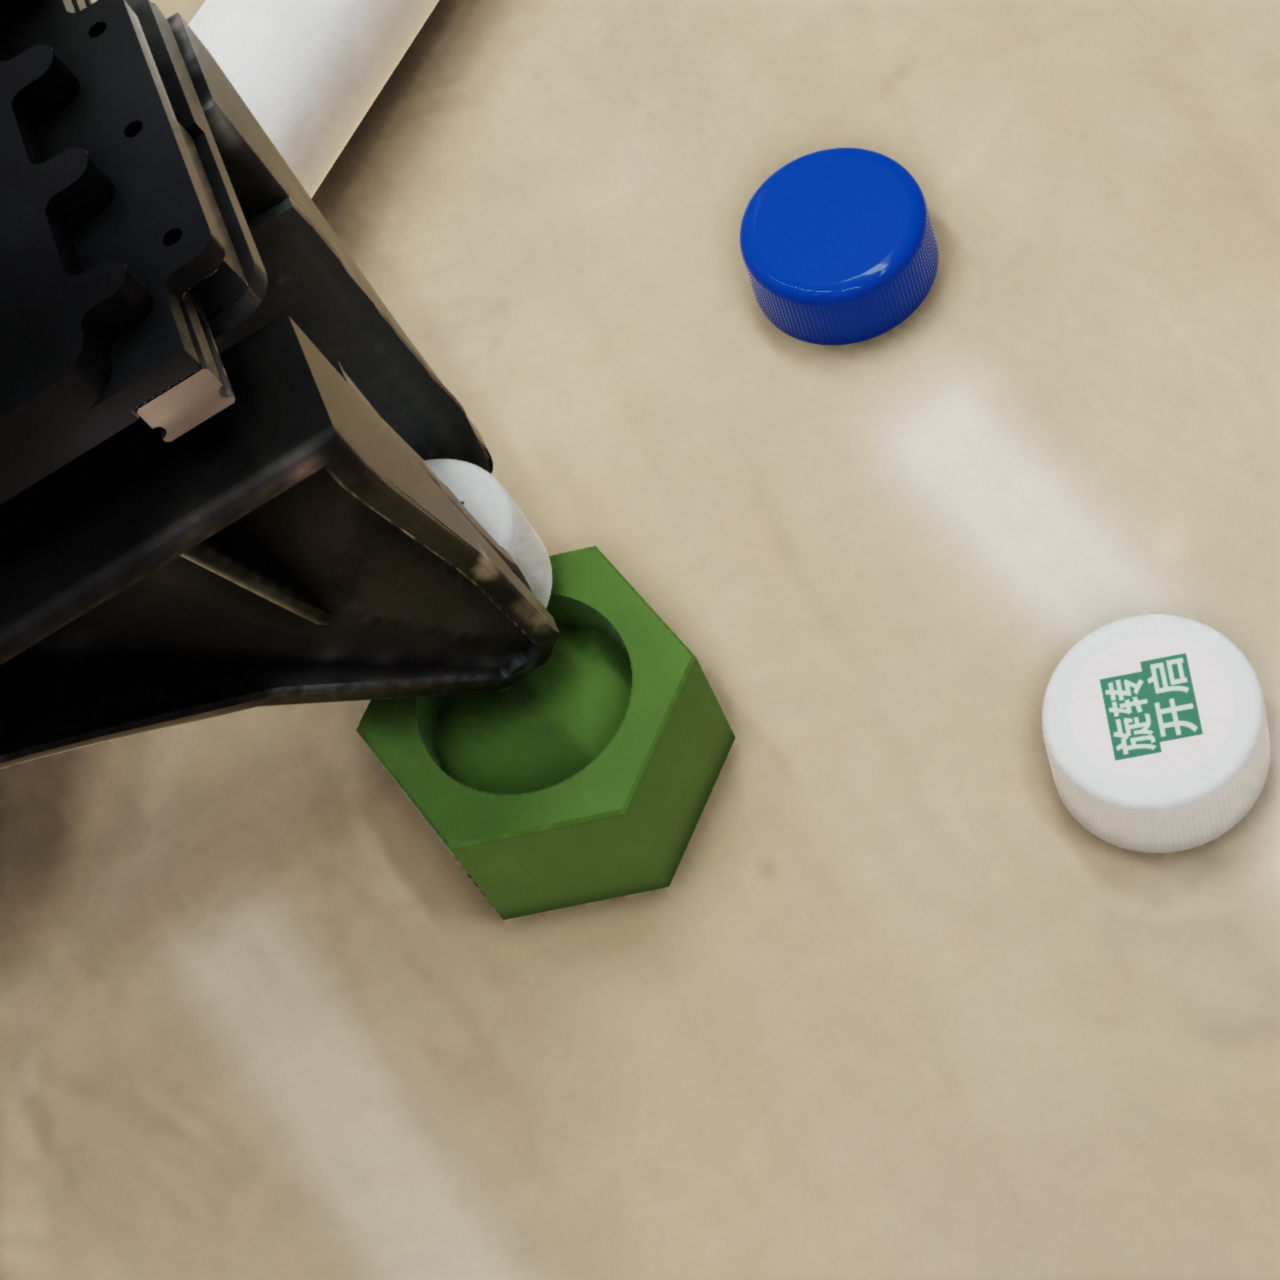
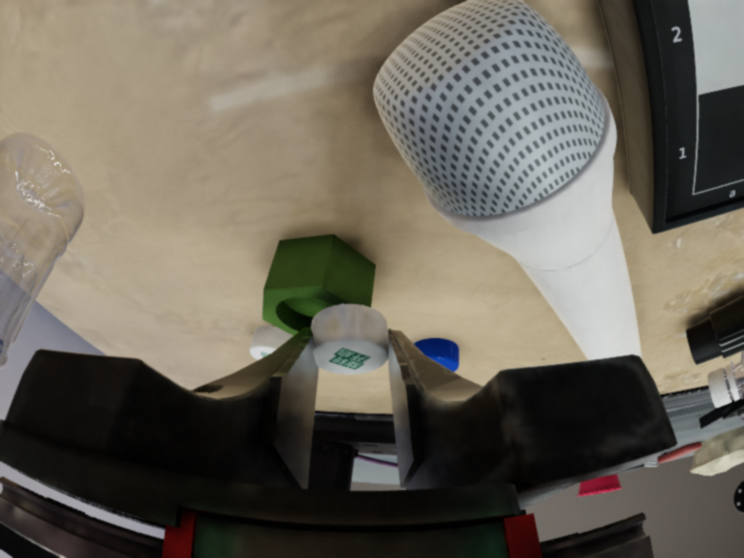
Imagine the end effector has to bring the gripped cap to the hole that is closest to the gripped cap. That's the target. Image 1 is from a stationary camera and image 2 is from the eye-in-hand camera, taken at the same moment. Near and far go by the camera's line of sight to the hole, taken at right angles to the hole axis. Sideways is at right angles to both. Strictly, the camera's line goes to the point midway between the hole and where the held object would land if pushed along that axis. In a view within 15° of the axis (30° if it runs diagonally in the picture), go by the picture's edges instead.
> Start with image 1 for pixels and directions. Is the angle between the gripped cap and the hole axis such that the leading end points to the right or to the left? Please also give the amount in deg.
2° right
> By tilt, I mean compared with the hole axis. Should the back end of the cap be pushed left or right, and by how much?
Right, 2°
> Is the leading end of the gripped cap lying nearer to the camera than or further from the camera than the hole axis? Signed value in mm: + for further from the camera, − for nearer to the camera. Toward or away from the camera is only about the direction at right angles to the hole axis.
16.6
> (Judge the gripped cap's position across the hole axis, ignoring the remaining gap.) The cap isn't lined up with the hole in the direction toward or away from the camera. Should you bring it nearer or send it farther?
Nearer
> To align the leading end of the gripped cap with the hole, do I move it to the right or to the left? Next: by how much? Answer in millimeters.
1.4 mm right
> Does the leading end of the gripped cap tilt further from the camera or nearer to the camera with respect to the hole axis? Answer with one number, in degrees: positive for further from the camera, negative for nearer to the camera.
-8
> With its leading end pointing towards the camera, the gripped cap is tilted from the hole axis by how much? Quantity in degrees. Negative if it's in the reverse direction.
8
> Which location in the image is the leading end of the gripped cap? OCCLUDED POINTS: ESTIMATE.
(454, 602)
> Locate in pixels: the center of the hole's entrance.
(523, 692)
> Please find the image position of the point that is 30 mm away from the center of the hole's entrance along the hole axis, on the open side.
(458, 588)
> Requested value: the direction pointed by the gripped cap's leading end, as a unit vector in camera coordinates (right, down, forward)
[0.34, 0.54, 0.77]
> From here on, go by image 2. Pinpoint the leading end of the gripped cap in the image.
(349, 325)
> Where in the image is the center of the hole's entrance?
(312, 318)
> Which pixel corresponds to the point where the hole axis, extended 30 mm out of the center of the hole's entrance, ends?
(298, 385)
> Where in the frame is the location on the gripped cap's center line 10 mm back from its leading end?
(349, 347)
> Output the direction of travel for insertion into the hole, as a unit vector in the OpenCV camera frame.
[0.10, -0.80, 0.59]
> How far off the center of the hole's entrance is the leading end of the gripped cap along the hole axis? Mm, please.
3.6 mm
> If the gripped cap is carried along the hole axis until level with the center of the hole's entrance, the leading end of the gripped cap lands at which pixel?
(350, 317)
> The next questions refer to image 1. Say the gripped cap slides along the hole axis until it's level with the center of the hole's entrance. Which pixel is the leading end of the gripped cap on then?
(462, 614)
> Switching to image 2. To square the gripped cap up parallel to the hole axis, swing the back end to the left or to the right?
left
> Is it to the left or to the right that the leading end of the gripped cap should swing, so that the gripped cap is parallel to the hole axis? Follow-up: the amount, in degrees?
7° right
